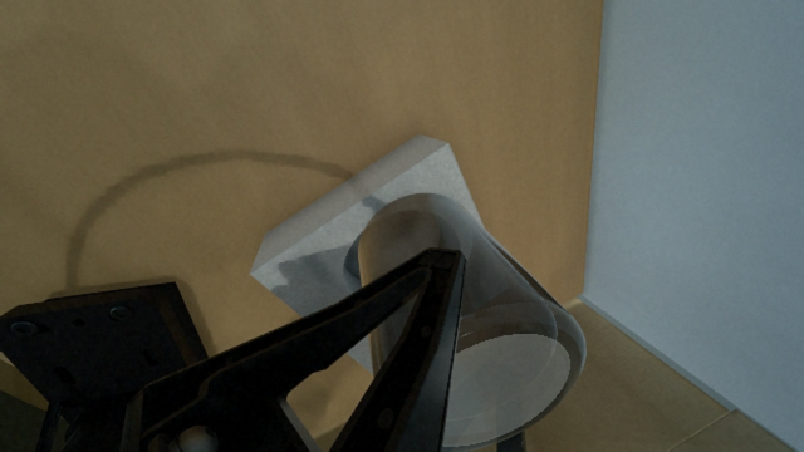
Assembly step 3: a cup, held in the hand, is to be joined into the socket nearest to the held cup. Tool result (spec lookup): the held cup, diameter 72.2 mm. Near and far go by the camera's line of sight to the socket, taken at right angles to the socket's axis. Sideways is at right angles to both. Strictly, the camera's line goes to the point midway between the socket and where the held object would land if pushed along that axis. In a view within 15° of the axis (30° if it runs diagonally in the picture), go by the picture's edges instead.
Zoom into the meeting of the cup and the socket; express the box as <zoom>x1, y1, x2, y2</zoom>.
<zoom>200, 32, 620, 452</zoom>
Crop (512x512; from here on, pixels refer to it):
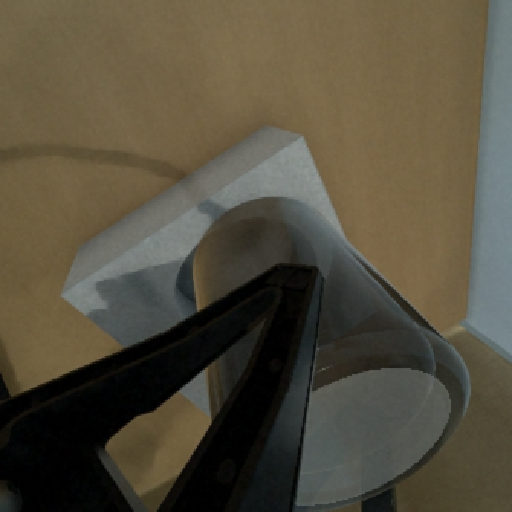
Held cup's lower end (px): [267, 267]
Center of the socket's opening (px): [250, 286]
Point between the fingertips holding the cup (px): [340, 355]
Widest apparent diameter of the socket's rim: 150 px
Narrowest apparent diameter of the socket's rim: 119 px
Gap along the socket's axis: 4.3 mm
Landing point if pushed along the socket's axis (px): [264, 262]
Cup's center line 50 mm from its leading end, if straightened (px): [317, 338]
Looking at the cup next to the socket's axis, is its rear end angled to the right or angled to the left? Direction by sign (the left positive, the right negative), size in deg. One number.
5
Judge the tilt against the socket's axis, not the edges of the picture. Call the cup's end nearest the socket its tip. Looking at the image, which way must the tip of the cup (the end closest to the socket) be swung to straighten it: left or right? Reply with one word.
left
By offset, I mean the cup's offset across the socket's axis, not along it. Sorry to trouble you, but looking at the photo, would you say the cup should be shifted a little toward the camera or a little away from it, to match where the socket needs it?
away
